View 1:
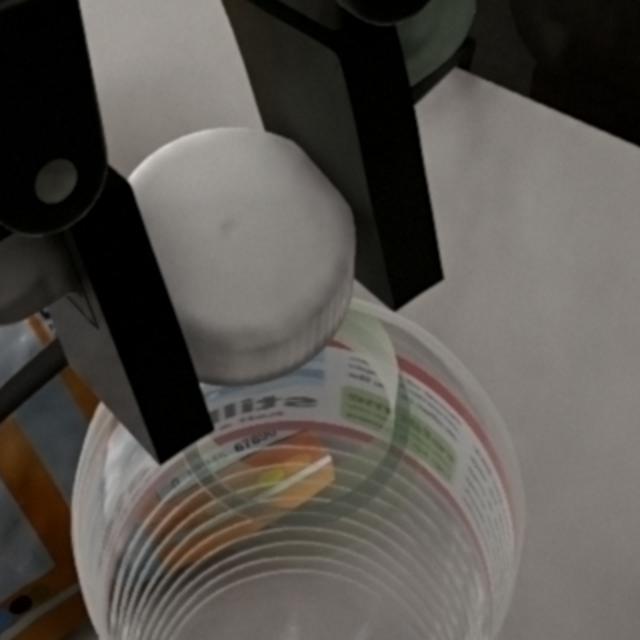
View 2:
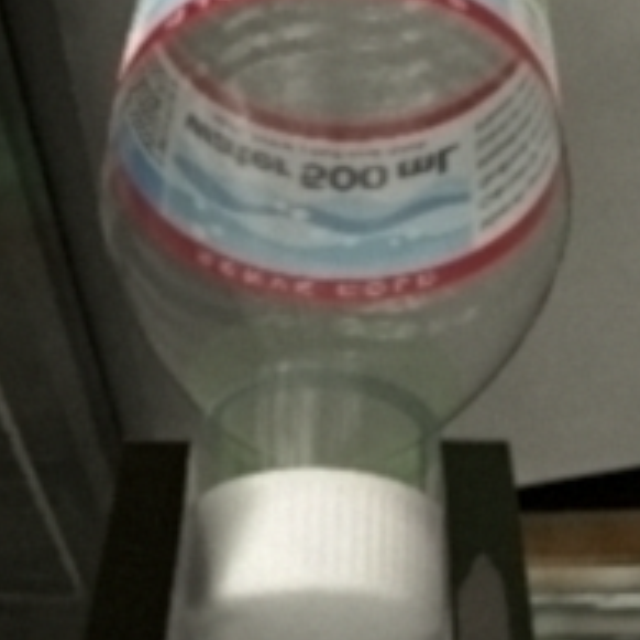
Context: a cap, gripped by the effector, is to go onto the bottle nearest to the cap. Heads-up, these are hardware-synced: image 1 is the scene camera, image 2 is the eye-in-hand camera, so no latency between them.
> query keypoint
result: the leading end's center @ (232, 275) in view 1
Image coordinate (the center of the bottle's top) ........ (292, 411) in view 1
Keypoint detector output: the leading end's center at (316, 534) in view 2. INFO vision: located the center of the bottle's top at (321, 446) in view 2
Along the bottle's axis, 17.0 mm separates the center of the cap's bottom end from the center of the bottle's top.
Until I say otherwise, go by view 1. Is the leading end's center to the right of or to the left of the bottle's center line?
left
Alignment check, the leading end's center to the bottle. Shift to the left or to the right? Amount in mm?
right, 6 mm
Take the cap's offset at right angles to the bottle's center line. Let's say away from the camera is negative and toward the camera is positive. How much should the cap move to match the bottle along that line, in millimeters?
+10 mm
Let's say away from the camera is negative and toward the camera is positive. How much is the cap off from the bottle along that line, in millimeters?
-10 mm
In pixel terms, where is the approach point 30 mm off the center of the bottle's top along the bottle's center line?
(288, 299)
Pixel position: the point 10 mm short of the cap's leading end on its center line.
(231, 233)
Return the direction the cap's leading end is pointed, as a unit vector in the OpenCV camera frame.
[0.03, 0.47, 0.88]
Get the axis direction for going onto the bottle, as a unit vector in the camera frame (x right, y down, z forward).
[0.06, 0.46, 0.88]
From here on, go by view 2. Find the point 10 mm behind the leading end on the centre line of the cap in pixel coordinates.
(314, 627)
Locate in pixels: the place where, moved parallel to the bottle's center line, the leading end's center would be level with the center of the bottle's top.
(323, 392)
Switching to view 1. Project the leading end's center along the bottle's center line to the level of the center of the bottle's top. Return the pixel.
(239, 339)
